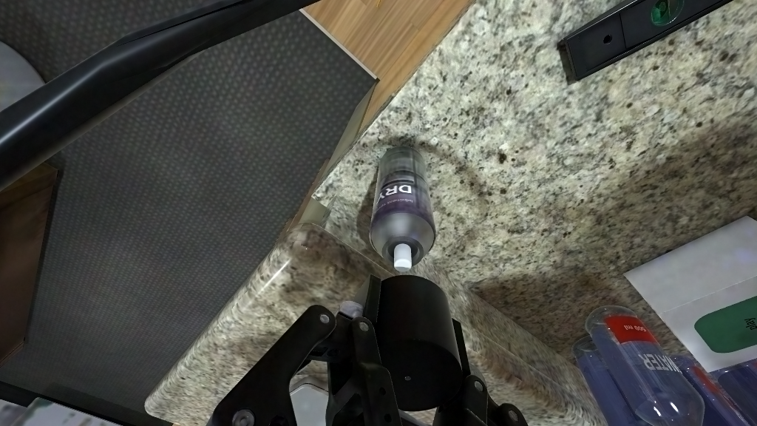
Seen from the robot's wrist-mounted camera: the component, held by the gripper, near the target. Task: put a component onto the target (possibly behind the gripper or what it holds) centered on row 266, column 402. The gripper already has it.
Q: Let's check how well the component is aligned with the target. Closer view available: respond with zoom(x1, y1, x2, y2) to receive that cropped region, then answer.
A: zoom(330, 230, 510, 410)
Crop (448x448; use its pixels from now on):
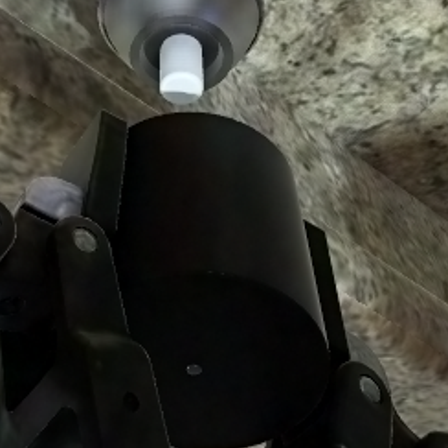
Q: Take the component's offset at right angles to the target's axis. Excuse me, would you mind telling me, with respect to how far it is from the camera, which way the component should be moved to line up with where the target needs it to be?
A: Nearer the camera
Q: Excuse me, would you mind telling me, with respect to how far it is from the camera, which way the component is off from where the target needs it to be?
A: Too far from the camera
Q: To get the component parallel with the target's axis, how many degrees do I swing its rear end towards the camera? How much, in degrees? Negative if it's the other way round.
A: -9
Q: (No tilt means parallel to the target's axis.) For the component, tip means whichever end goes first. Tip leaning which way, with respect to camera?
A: Away from the camera.
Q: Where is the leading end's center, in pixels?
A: (191, 196)
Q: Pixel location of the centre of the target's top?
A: (181, 91)
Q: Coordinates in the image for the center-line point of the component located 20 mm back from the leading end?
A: (192, 260)
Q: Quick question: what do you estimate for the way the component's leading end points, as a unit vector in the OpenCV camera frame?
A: [0.07, -0.42, 0.91]
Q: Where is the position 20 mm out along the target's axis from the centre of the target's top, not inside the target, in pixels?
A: (181, 147)
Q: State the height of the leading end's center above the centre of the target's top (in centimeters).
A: 2.7
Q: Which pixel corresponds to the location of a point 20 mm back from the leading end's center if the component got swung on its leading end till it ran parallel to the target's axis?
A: (192, 269)
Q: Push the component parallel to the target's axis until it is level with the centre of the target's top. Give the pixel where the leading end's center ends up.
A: (189, 116)
